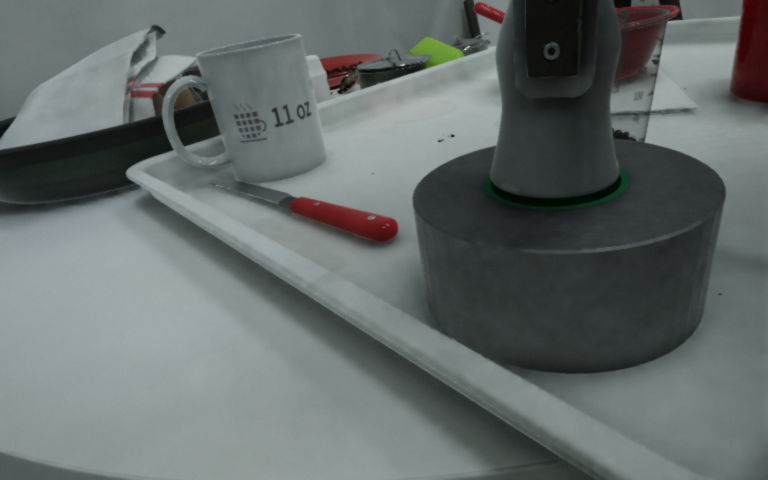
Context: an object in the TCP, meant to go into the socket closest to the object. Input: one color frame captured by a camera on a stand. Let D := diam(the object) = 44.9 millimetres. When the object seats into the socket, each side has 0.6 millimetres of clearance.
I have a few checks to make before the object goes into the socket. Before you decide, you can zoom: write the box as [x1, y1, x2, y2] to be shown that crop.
[400, 0, 670, 270]
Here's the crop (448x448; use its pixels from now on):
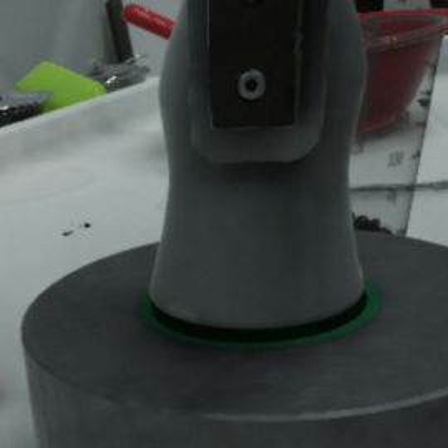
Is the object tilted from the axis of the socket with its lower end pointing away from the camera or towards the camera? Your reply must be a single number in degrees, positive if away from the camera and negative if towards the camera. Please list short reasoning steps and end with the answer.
If it were straight, the object would be seen about 68° from end-on
It's seen about 68° from end-on
Its upper end leans 68 - 68 = 0°
Answer: 0
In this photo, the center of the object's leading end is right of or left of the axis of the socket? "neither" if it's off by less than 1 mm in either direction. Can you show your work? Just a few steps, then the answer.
Lower end at [252, 288], socket at [254, 299]
Gap along the axis ≈ 2.9 mm
Pushed straight in, it lands at [252, 300]
Its miss has a component of 2.2 px left
Scale that way ≈ 4.69 px/mm
Offset = 2.2 / 4.69 = 0.5 mm
Answer: neither
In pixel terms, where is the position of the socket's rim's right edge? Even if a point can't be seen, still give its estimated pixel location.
[367, 295]
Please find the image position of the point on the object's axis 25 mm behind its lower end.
[255, 176]
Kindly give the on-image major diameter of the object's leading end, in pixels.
214 px
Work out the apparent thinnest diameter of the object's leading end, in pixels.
75 px
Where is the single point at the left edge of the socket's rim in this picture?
[150, 302]
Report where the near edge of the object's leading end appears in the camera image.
[251, 330]
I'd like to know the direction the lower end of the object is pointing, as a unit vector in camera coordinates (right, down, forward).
[0.14, 0.87, 0.47]
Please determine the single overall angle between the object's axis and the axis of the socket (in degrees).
1 deg
